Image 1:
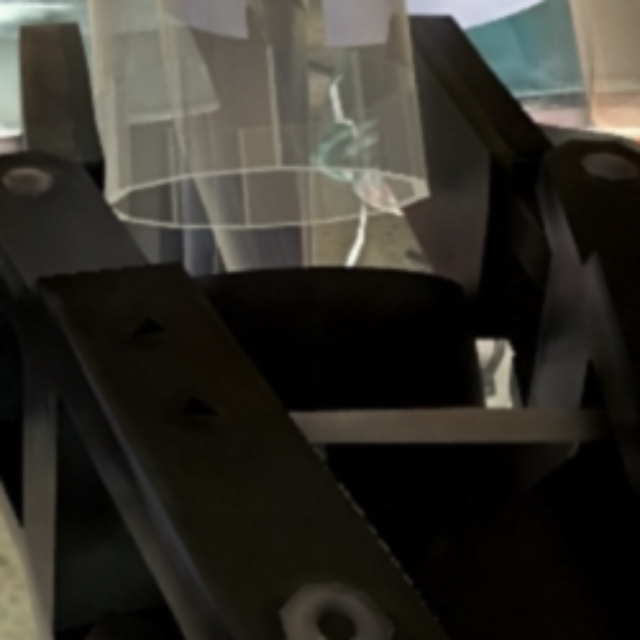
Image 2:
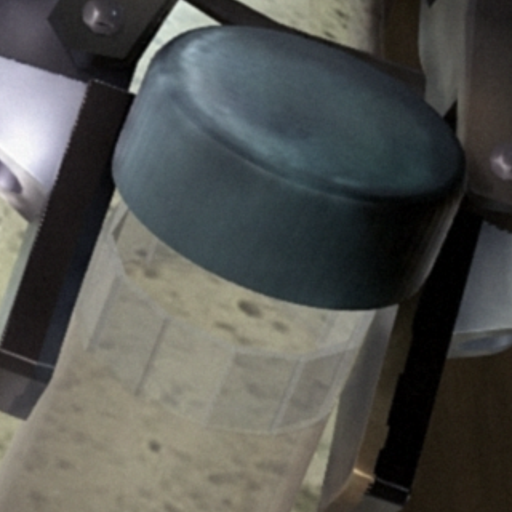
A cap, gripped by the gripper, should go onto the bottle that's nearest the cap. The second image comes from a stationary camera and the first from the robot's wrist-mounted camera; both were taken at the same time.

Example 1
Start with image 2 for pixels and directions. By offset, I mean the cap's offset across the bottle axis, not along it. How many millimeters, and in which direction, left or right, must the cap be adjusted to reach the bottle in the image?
1.0 mm, left

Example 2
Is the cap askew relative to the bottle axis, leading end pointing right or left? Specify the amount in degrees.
0°

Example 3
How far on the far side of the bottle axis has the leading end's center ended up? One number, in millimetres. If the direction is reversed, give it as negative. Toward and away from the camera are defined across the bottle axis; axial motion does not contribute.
-3.3

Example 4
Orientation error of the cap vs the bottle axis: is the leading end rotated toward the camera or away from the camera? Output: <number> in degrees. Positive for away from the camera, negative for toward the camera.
-4

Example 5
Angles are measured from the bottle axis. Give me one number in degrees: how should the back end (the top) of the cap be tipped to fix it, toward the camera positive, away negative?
+4°
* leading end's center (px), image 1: (270, 306)
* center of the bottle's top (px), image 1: (261, 200)
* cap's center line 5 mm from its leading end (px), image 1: (275, 354)
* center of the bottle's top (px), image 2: (238, 270)
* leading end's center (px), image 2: (269, 215)
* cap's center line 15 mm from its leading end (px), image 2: (312, 111)
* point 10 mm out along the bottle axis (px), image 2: (265, 205)
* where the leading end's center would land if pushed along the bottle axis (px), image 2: (241, 286)
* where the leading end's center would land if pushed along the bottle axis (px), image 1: (262, 206)

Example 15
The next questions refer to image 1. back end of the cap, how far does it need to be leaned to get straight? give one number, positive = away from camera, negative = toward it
+4°

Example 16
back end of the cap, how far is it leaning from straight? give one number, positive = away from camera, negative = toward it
-4°
